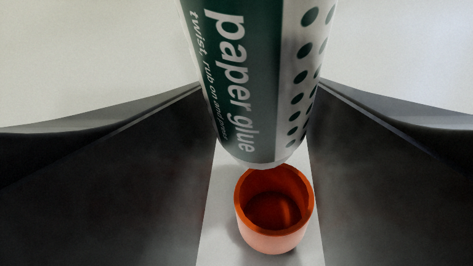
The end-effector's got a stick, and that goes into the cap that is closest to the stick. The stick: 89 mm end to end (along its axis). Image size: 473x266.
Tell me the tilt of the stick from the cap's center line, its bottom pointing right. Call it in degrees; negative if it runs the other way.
1

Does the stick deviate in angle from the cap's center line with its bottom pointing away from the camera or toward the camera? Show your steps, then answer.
If it were straight, the stick would be seen about 34° from end-on
It's seen about 26° from end-on
Its top leans 34 - 26 = 8° toward the camera, so its bottom points away from the camera
So: Away

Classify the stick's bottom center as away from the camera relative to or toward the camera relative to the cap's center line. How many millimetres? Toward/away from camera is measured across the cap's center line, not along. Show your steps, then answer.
Bottom at (260, 135), cap at (273, 195)
Gap along the axis ≈ 21.5 mm
Pushed straight in, it lands at (261, 167)
Its miss has a component of 28.1 px away from the camera
Scale that way ≈ 2.49 px/mm
Offset = 28.1 / 2.49 = 11.3 mm
So: Away, 11.3 mm

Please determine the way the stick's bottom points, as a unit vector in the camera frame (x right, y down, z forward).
[0.08, 0.45, 0.89]

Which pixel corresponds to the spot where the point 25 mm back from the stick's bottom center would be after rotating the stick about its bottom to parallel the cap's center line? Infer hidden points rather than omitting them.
(260, 82)

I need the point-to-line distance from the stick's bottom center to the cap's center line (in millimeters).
12.3 mm
